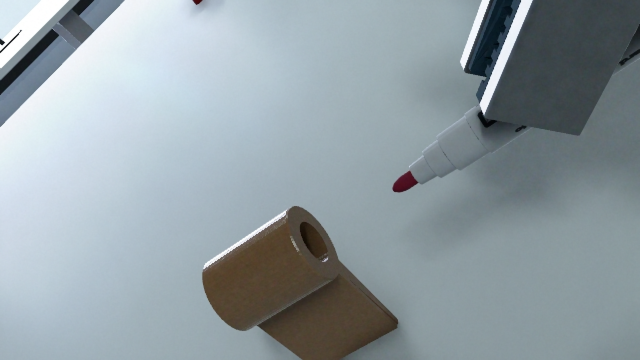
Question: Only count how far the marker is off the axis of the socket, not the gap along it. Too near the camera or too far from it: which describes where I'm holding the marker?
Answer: Too near the camera.
